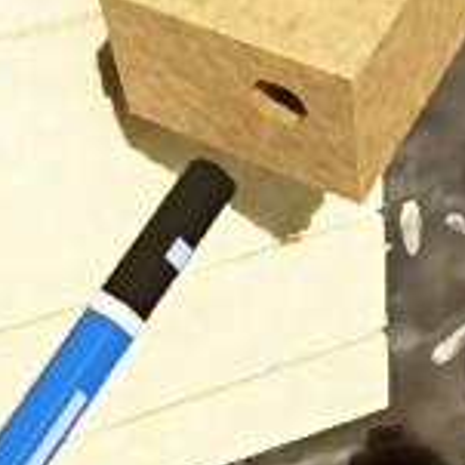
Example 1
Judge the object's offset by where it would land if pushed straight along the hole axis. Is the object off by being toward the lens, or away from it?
Away from the lens, 3 mm.
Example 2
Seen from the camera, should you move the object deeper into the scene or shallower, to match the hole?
Shallower
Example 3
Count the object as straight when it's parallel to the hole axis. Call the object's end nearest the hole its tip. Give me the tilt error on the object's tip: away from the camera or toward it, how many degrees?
Toward the camera, 7°
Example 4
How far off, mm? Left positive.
2 mm
